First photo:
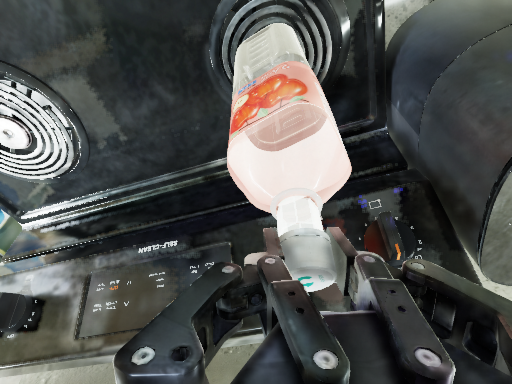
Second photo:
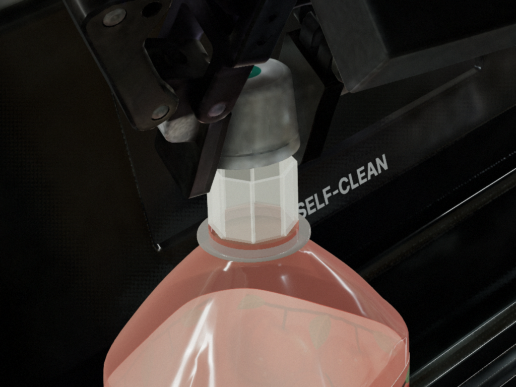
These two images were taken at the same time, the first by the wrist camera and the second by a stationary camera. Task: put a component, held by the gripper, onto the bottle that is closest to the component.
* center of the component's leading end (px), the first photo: (302, 242)
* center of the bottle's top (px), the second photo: (251, 162)
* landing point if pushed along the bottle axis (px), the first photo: (301, 237)
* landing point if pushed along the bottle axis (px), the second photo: (246, 160)

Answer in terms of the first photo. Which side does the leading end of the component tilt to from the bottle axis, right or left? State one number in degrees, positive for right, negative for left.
0
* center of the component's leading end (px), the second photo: (245, 149)
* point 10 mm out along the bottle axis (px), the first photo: (302, 250)
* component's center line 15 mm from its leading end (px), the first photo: (306, 266)
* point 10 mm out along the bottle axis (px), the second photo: (250, 130)
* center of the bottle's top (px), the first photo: (300, 235)
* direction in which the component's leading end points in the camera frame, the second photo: [0.09, 0.91, 0.41]
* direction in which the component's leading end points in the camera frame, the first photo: [-0.03, -0.74, 0.67]

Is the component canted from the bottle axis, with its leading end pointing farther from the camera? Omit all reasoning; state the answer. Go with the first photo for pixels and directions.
no

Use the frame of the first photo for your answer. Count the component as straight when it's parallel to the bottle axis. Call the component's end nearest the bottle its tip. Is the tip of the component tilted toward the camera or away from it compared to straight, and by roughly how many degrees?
Toward the camera, 4°
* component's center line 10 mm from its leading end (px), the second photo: (242, 117)
